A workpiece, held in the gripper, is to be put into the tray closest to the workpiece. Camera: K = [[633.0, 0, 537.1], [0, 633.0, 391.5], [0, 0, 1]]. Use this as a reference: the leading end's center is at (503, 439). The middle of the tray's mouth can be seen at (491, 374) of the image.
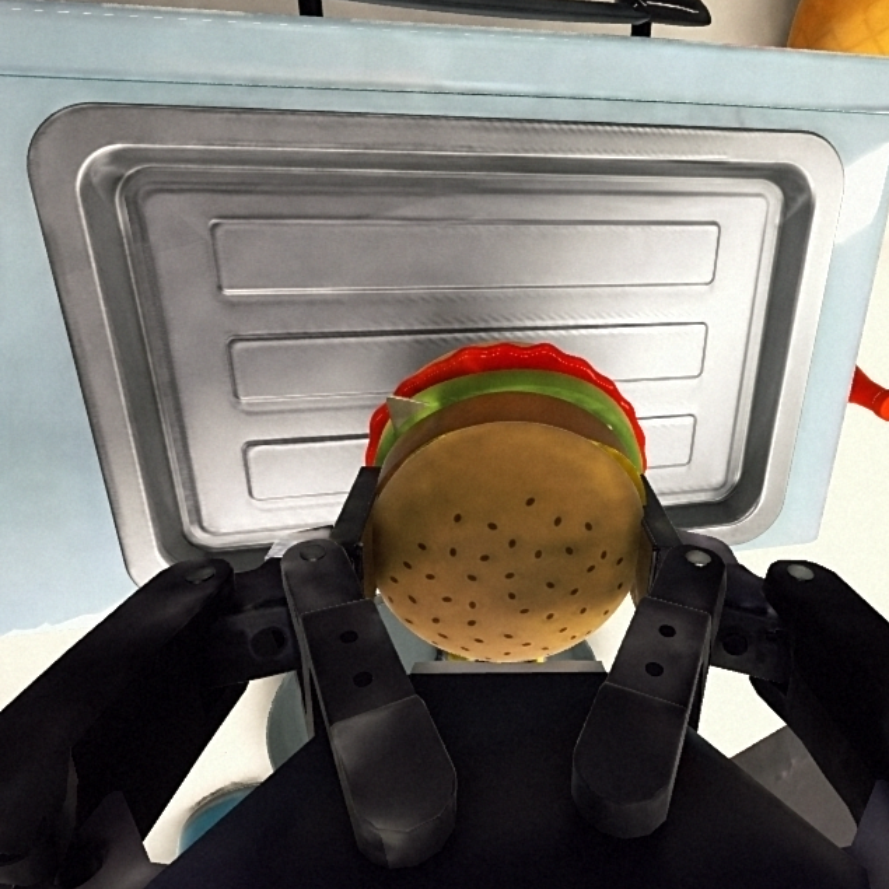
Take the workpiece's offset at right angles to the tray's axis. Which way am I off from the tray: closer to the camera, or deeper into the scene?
Deeper into the scene.
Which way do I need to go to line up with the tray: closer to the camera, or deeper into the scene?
Closer to the camera.
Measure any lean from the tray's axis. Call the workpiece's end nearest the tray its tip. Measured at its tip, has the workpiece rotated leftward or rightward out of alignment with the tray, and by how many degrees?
Rightward, 12°
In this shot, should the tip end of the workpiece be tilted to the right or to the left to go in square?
It should be tilted to the left.
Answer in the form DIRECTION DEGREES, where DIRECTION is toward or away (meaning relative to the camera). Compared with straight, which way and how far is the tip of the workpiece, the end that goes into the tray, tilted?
toward 6
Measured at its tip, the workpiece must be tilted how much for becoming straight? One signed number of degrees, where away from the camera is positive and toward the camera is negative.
+6°
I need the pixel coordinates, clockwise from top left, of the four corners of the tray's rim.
(70, 146), (820, 165), (756, 518), (168, 579)
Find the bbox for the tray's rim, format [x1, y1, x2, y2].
[70, 146, 820, 579]
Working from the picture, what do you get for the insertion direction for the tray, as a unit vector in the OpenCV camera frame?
[-0.21, -0.37, 0.91]
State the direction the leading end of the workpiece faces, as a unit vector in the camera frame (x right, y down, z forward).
[-0.05, -0.52, 0.85]
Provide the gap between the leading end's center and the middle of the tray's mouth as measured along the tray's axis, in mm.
18.6 mm
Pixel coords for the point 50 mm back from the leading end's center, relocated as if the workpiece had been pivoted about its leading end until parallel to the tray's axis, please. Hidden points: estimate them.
(538, 534)
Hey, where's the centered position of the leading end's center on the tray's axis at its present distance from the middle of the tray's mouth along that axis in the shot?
(500, 396)
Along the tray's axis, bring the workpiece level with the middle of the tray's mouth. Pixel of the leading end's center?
(494, 414)
